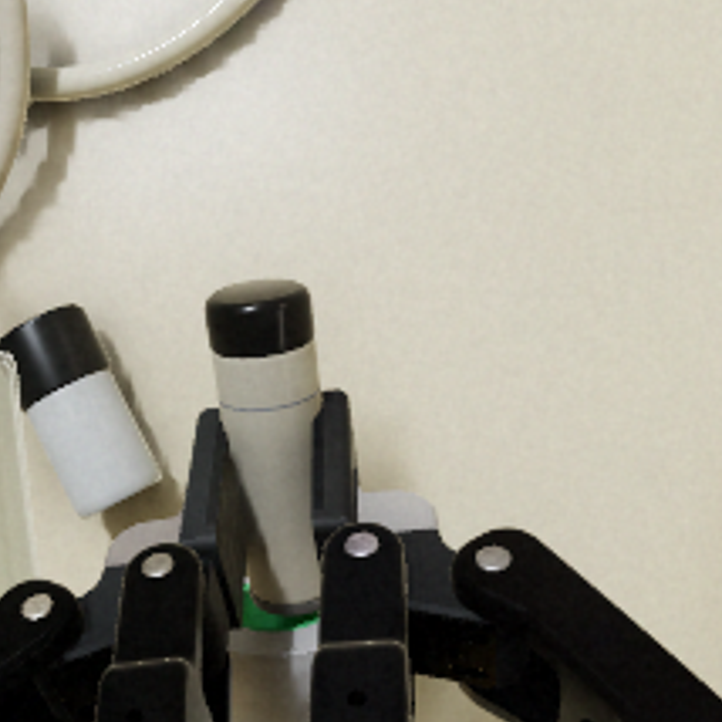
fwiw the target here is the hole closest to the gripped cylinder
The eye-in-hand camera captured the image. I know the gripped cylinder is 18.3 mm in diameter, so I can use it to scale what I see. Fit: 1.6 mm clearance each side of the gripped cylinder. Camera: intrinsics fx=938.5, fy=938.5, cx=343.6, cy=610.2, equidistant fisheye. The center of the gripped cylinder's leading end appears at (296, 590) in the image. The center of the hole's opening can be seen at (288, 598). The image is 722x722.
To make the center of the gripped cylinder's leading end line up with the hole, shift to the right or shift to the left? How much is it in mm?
1.9 mm left

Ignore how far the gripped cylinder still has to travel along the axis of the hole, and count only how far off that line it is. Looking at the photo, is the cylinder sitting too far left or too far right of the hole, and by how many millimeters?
Too far right, 1.9 mm

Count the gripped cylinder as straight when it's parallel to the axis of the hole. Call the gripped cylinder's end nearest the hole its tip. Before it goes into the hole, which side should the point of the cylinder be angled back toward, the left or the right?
It should be angled back toward the right.

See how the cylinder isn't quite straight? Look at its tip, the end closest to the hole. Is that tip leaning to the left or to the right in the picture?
Left

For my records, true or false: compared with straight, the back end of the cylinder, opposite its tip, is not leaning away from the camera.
True

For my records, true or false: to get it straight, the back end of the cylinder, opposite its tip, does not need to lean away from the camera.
False

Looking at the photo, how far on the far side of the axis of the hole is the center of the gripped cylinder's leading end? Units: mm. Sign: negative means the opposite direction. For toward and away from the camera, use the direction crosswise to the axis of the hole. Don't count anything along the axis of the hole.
-5.0

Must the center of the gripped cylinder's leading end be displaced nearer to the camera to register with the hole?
No
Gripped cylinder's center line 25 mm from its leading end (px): (280, 476)
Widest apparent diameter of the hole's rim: 106 px
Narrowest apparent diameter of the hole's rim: 54 px
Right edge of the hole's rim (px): (340, 587)
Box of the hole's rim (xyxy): [236, 570, 340, 628]
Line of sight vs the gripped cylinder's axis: 57.4°
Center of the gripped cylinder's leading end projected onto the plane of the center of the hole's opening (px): (299, 608)
